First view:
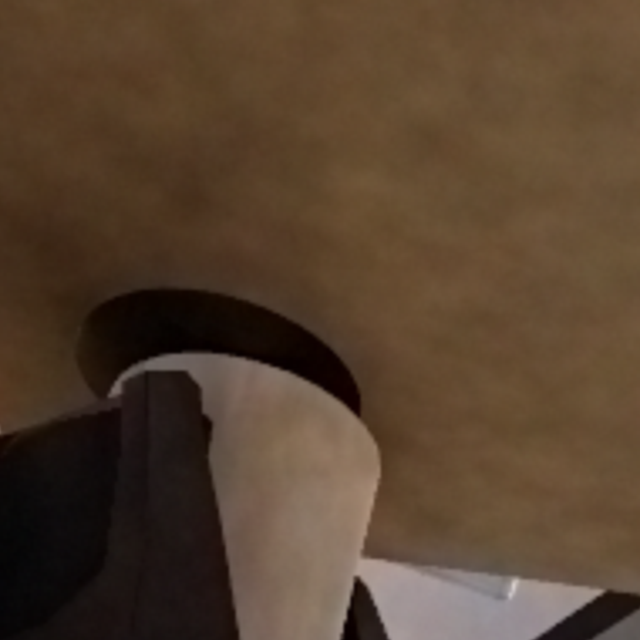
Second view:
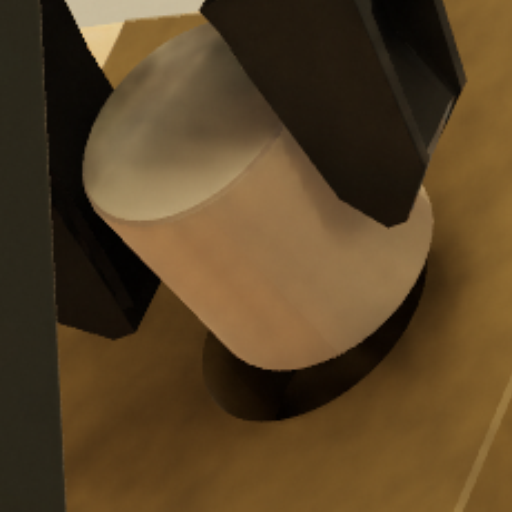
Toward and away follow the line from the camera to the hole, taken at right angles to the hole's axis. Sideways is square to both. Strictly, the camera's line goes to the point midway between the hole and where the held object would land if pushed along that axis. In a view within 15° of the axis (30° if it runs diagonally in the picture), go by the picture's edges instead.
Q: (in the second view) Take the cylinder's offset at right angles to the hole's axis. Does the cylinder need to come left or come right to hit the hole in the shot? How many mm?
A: Left, 5 mm
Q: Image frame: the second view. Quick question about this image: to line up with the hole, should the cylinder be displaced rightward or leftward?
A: It should be displaced leftward.
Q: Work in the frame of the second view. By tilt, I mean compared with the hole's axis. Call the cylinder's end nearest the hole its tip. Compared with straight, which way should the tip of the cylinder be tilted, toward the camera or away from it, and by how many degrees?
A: Toward the camera, 2°
